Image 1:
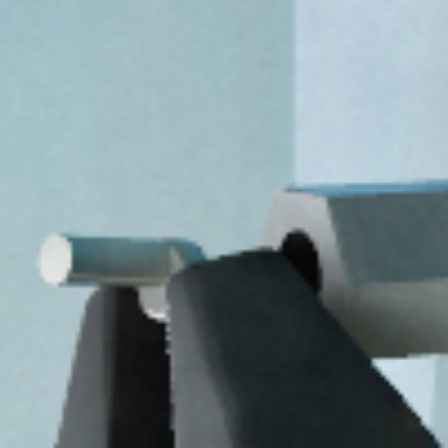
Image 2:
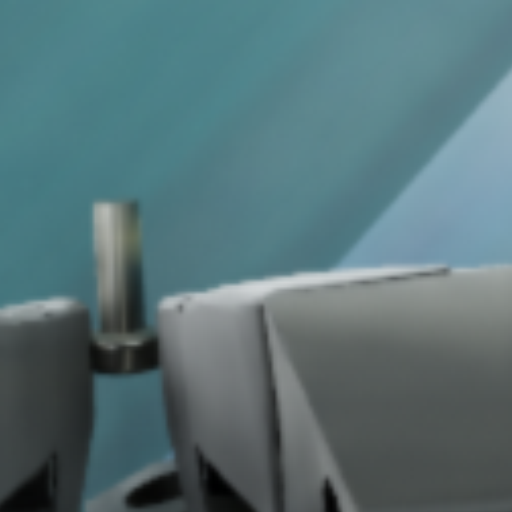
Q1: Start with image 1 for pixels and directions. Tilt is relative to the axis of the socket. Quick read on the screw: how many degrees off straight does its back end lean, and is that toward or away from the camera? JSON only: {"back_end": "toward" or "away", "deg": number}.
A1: {"back_end": "toward", "deg": 13.9}
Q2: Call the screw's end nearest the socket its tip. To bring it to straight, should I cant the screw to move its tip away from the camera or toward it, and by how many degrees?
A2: Tip toward the camera, 13.9°
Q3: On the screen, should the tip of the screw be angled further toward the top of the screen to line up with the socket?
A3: Yes
